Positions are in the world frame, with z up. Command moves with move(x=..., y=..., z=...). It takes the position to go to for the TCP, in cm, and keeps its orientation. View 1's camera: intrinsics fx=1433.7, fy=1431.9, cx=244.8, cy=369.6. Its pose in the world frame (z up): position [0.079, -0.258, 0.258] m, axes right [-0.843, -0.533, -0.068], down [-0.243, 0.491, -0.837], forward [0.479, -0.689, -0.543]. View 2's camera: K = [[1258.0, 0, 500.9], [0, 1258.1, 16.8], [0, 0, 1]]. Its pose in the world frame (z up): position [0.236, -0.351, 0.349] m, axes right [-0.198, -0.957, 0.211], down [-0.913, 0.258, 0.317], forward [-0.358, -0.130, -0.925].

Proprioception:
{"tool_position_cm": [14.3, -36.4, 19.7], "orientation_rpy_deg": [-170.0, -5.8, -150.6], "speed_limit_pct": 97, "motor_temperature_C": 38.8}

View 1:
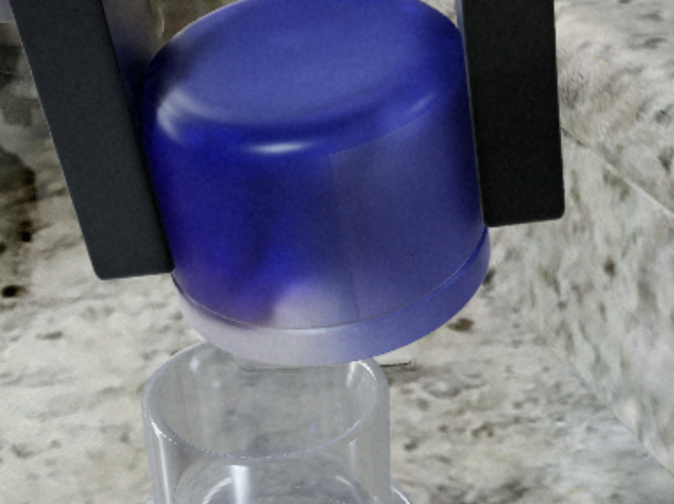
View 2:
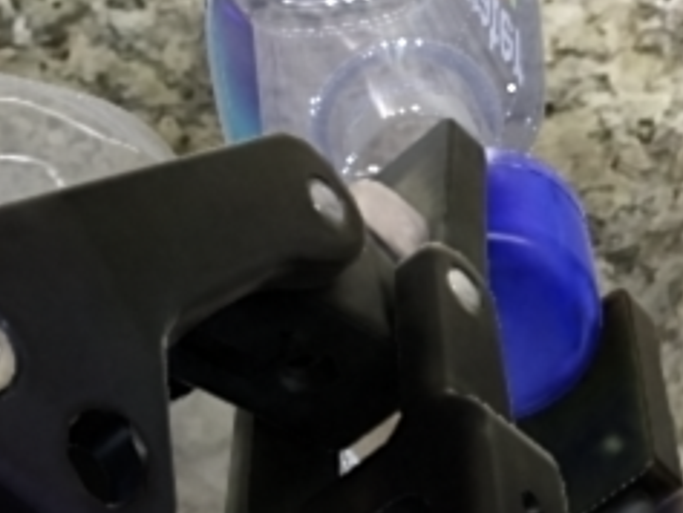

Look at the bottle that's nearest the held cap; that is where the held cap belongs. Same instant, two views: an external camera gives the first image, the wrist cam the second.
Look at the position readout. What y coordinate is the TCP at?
-36.4
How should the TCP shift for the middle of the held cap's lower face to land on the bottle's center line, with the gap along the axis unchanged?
move(x=14.8, y=-35.8, z=19.7)
